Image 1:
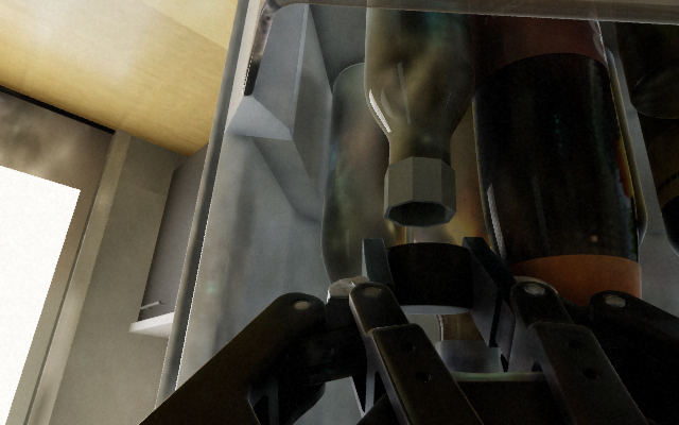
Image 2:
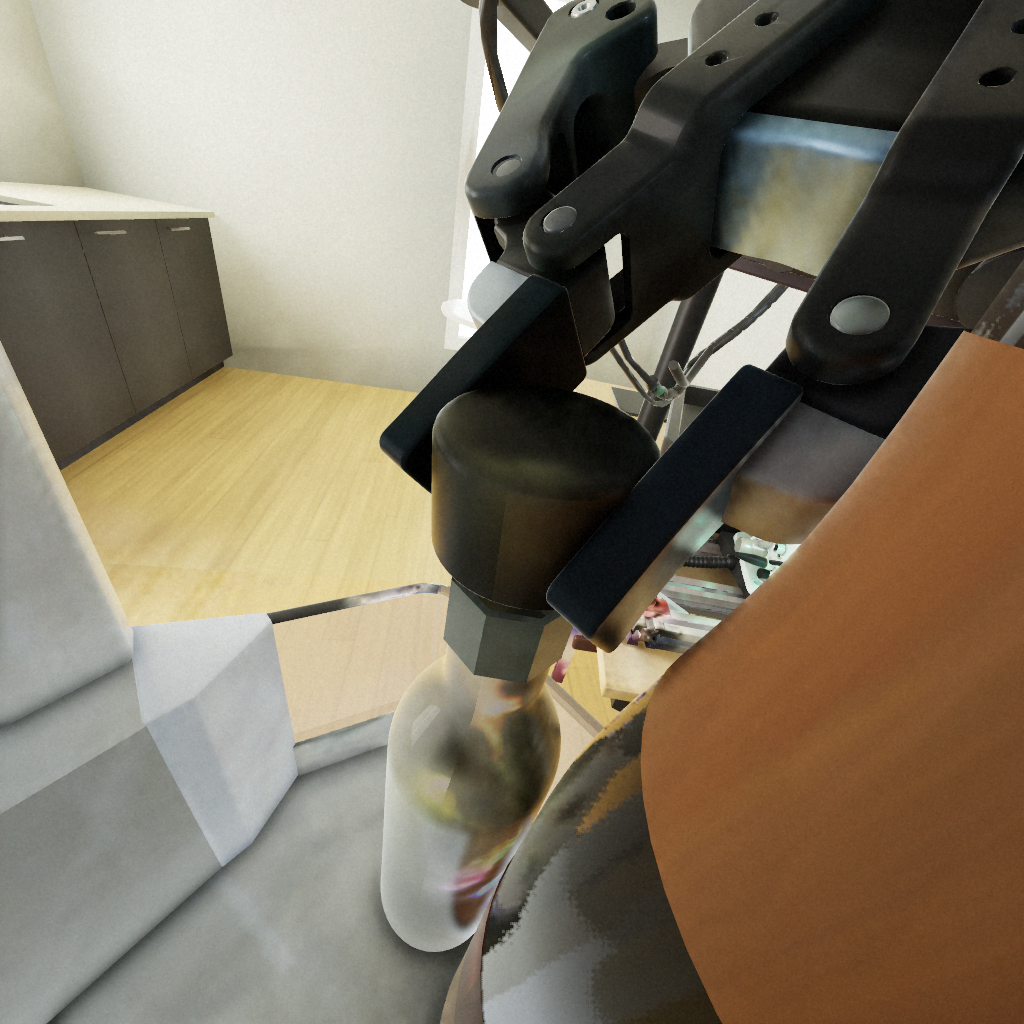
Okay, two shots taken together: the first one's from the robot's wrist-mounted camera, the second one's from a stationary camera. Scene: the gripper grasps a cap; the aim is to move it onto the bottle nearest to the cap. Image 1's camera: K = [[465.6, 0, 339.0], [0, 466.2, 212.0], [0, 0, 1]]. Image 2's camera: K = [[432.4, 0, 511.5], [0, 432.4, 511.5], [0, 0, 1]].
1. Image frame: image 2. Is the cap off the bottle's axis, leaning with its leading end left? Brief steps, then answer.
Leading end at (528, 536)
20 mm back along its center line: (551, 427)
If it were straight, that would be at (557, 422)
The difference has a component of 5.4 px left
At about 7.42 px/mm, that's 5.4 / 7.42 = 0.7 mm
Its back end leans asin(0.7 / 20) = 2° that way, so its leading end points right
=> No
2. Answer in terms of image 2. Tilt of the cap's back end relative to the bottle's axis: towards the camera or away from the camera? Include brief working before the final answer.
If it were straight, the cap would be seen about 53° from end-on
It's seen about 48° from end-on
Its back end leans 53 - 48 = 5° towards the camera, so its leading end points away from the camera
=> Towards
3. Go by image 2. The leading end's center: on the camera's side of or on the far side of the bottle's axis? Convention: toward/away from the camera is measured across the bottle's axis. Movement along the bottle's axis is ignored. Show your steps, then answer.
Image 2: leading end at (528, 536), bottle at (517, 572)
Image 1: leading end at (426, 252), bottle at (418, 215)
Let g be the gap along the axis, d the offset away from image 2's camera, and s the offset to the right in image 2
s ≈ 0.2 mm
In image 2 it looks 5.9 mm out along the axis: 0.75 g + 0.66 d = 5.9
In image 1 it looks 13.1 mm out along the axis: 0.92 g - 0.35 d - 0.16 s = 13.1
Solving: g = 12.3 mm, d = -5.1 mm
=> Camera's side
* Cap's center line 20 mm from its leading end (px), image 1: (427, 310)
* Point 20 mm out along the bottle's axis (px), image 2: (540, 481)
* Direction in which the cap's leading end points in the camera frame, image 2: [-0.13, 0.77, 0.63]
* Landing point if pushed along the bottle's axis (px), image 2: (514, 590)
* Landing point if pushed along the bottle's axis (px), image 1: (425, 219)
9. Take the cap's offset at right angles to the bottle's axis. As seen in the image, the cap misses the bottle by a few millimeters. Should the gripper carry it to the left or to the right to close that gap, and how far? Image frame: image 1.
To the left, 2.3 mm
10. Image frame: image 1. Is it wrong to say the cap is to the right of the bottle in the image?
No
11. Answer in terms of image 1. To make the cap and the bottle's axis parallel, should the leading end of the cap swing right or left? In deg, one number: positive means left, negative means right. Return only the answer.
0
